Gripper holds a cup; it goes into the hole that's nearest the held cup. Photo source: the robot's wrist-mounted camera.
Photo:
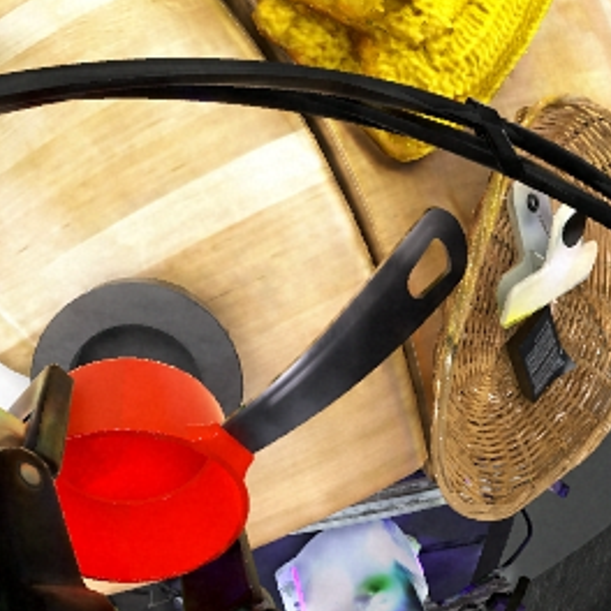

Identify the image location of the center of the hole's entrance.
(133, 392)

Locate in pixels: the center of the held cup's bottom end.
(127, 440)

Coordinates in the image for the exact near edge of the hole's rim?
(153, 327)

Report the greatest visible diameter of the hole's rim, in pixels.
138 px

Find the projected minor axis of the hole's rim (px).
126 px

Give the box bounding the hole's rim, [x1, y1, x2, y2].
[66, 324, 203, 452]

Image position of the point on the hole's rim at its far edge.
(116, 449)

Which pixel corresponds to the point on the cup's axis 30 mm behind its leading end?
(126, 518)

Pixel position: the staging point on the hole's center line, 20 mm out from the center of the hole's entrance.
(128, 409)

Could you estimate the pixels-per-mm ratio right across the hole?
2.2

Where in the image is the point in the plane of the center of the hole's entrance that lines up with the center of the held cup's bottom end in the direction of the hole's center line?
(147, 367)

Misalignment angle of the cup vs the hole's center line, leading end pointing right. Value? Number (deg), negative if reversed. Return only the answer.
-10

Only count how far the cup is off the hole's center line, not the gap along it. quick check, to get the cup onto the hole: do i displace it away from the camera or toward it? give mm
away from the camera, 14 mm

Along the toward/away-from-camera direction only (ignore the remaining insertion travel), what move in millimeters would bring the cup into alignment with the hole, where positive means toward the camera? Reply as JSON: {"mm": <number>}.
{"mm": -14}

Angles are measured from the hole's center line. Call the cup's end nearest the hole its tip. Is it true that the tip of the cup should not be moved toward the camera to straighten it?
Yes

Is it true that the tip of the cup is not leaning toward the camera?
No
